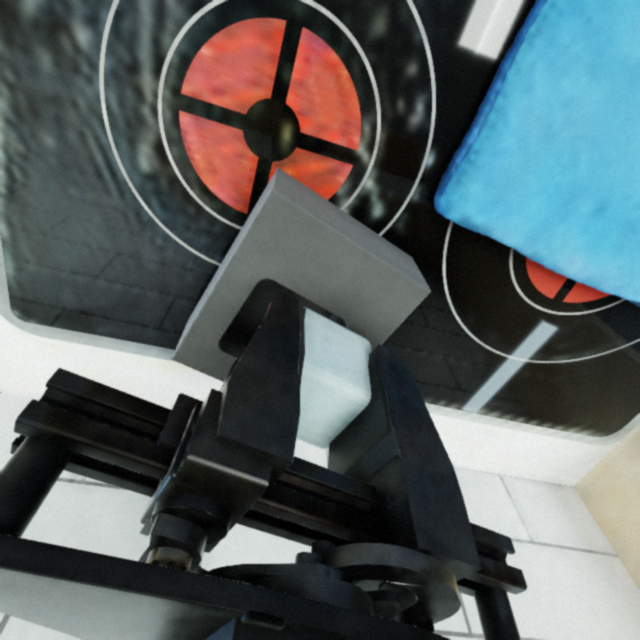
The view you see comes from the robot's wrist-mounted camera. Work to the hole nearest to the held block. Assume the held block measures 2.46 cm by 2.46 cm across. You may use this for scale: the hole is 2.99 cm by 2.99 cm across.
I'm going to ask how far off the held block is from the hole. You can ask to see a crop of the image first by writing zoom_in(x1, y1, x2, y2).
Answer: zoom_in(150, 120, 520, 490)
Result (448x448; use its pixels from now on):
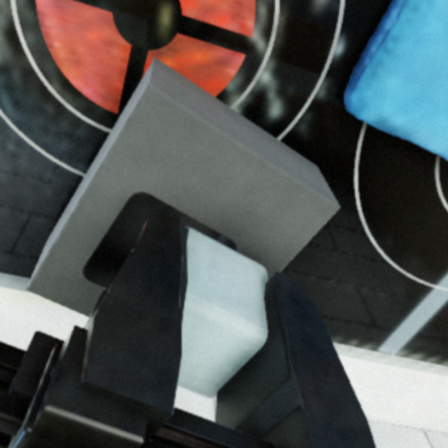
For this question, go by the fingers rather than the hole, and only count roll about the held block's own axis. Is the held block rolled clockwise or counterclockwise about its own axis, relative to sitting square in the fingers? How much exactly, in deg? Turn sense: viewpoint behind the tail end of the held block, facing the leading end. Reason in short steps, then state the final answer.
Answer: Across its leading end, its midline runs from [157, 255] to [241, 296]
Square in the fingers, that would run from [157, 256] to [242, 295]
So it's rolled about 2° clockwise
Final answer: 2 deg clockwise
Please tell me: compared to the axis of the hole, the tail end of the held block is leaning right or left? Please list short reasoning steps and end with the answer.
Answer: Leading end at [200, 276]
20 mm back along its center line: [196, 338]
If it were straight, that would be at [204, 334]
The difference has a component of 7.5 px left
At about 4.74 px/mm, that's 7.5 / 4.74 = 1.6 mm
Its tail end leans asin(1.6 / 20) = 5° that way, so its leading end points right
Final answer: Left
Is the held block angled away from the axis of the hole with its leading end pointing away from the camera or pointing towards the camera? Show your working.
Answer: Leading end at [200, 276]
20 mm back along its center line: [196, 338]
If it were straight, that would be at [204, 334]
The difference has a component of 3.7 px away from the camera
At about 3.43 px/mm, that's 3.7 / 3.43 = 1.1 mm
Its tail end leans asin(1.1 / 20) = 3° that way, so its leading end points towards the camera
Final answer: Towards
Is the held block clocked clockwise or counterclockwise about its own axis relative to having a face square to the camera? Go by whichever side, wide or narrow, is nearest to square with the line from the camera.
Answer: Clockwise
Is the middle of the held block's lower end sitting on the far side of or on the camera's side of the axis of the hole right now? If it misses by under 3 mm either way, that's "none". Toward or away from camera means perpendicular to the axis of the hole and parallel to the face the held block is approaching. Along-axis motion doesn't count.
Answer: none
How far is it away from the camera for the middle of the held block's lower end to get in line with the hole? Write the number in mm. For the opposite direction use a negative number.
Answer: -1.4
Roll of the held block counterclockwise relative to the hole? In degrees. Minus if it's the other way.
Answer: 2
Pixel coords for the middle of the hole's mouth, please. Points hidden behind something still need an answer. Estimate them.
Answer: [159, 260]
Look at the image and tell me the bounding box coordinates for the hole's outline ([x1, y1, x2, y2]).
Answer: [78, 186, 242, 321]
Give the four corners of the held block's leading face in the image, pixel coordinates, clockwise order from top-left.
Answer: [183, 219], [270, 266], [215, 324], [135, 286]
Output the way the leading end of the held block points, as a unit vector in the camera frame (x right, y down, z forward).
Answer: [0.04, -0.59, 0.80]
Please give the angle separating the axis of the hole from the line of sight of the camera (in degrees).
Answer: 36
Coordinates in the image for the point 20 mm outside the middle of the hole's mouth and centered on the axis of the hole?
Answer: [155, 315]
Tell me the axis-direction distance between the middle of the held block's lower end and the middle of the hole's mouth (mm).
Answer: 4.5
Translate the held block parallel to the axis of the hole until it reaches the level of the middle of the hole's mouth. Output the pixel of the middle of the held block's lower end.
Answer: [200, 265]
